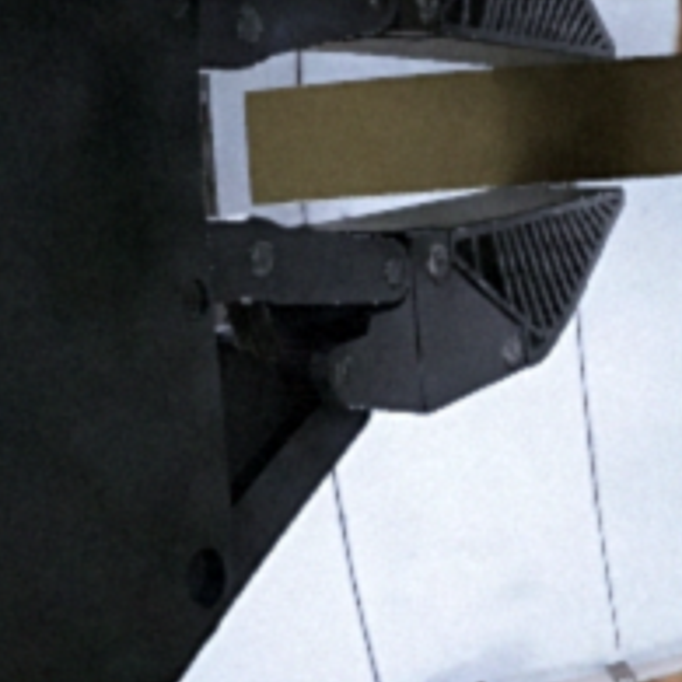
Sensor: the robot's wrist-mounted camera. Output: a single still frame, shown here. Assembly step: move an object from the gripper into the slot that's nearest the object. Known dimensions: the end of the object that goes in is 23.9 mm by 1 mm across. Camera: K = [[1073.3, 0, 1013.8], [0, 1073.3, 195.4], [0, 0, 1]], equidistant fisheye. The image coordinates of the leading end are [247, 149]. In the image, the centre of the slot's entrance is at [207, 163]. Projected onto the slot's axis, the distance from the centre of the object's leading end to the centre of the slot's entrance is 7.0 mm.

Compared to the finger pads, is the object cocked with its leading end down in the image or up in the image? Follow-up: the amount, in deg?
2° down
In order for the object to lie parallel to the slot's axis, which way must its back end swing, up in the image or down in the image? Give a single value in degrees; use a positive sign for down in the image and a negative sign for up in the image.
0
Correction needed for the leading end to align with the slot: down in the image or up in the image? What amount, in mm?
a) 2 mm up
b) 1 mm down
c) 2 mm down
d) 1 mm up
c
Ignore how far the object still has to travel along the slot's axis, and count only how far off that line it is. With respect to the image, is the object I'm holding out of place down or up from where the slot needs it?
up
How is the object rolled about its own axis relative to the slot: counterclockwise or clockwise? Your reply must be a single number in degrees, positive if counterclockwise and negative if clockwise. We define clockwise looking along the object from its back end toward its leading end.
0
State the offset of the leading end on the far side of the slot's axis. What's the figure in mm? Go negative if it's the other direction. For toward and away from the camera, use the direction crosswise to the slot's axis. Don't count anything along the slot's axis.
+6
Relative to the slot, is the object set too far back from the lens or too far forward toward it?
Too far back from the lens, 6 mm.
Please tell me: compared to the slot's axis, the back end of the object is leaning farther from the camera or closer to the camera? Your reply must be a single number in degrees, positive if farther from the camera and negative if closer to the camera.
-1
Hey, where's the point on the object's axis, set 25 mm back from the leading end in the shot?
[350, 140]
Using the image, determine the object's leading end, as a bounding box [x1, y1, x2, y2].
[243, 91, 251, 207]
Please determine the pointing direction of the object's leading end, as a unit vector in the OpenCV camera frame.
[-0.98, 0.07, -0.21]
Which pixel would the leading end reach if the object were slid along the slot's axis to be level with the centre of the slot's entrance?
[219, 152]
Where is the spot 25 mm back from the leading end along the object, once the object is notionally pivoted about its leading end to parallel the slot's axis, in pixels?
[351, 140]
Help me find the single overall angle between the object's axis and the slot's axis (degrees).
1
